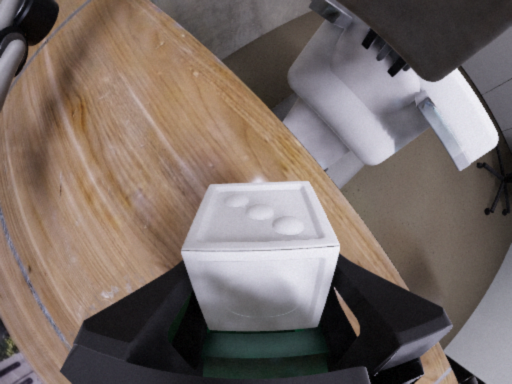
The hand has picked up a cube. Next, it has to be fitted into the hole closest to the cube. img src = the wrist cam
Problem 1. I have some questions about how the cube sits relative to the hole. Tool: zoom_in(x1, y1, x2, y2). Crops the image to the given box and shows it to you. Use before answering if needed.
zoom_in(140, 110, 400, 370)
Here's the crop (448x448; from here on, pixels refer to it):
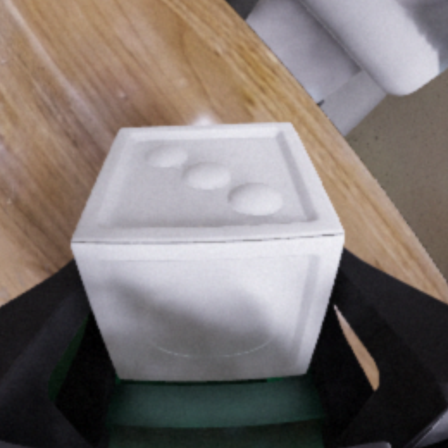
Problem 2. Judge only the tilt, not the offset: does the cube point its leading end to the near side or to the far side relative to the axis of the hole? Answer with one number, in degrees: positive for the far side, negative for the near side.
8
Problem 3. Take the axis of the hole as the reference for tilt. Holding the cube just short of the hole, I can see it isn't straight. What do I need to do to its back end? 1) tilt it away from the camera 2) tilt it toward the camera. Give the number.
1
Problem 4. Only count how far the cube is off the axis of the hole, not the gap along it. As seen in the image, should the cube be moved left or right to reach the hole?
Left
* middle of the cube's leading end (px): (211, 310)
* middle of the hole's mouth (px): (188, 318)
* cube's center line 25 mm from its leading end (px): (209, 255)
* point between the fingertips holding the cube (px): (208, 240)
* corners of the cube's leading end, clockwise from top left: (139, 256), (280, 251), (307, 375), (117, 380)
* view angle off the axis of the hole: 45°
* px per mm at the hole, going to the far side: 2.1
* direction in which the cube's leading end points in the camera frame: [0.04, 0.90, 0.44]
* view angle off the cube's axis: 38°
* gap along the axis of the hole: 4 mm
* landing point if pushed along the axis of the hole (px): (211, 318)
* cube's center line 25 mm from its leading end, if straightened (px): (208, 248)
